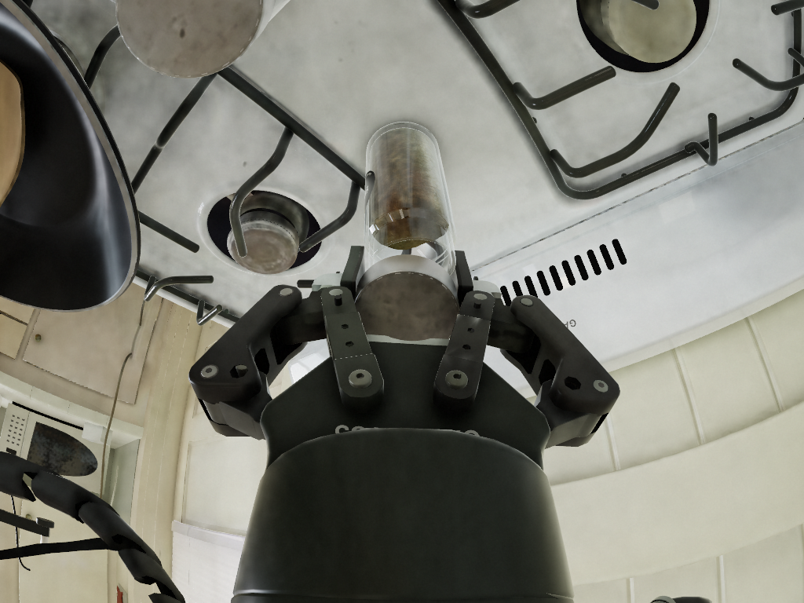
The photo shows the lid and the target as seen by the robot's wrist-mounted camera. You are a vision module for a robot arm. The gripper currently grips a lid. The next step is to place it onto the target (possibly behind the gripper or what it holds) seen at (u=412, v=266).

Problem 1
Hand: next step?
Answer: Tilt the lid's back end 2.2 deg to the right and 23.2 deg further from the camera, pivoting on its leading end. Move the lid 3.9 mm to the right and 7.9 mm nearer to the camera. Then push it straight on.
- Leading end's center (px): (406, 298)
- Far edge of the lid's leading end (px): (408, 337)
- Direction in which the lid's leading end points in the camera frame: [0.02, -0.57, 0.82]
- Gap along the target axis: 11.4 mm
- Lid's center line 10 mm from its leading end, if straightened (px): (407, 318)
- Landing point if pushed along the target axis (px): (404, 277)
